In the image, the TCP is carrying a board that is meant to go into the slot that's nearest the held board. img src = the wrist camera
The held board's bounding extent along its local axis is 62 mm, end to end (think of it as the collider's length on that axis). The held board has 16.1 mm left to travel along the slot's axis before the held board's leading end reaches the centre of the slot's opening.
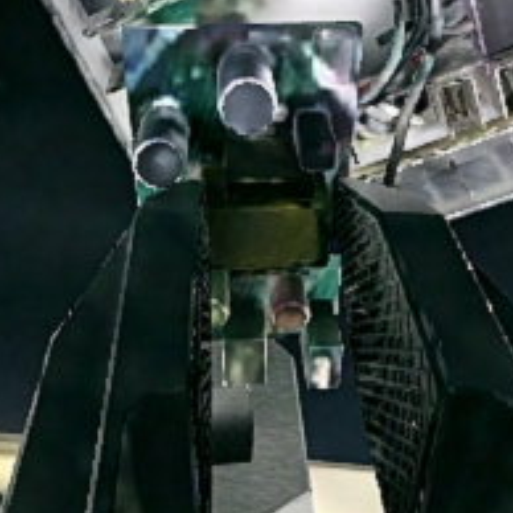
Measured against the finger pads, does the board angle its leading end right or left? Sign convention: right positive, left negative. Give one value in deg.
0
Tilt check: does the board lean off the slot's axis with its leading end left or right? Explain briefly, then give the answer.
Leading end at (244, 362)
50 mm back along its center line: (244, 117)
If it were straight, that would be at (208, 117)
The difference has a component of 34.5 px right
At about 6.8 px/mm, that's 34.5 / 6.8 = 5.1 mm
Its tail end leans asin(5.1 / 50) = 6° that way, so its leading end points left
=> Left
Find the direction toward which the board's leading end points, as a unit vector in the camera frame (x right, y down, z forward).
[0.01, 0.85, 0.53]
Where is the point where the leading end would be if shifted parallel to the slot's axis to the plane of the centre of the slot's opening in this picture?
(252, 421)
